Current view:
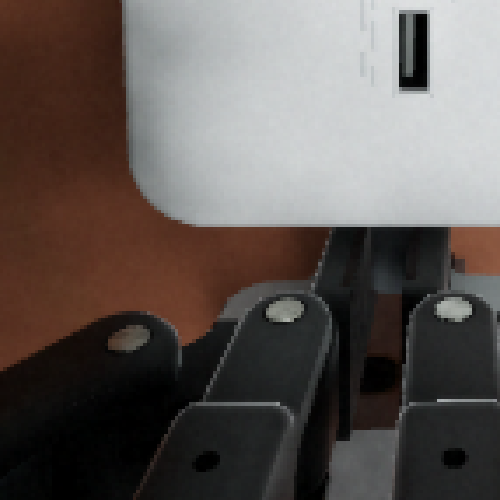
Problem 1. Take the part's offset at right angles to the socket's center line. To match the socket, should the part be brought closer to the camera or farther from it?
Farther

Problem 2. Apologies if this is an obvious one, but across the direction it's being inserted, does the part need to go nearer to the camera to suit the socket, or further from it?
further

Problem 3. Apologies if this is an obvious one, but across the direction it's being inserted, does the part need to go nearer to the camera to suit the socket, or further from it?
further

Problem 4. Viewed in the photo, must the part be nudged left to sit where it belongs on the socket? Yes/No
Yes

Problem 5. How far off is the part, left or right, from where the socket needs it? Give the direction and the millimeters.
4 mm right

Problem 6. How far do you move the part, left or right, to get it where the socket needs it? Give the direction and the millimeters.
4 mm left
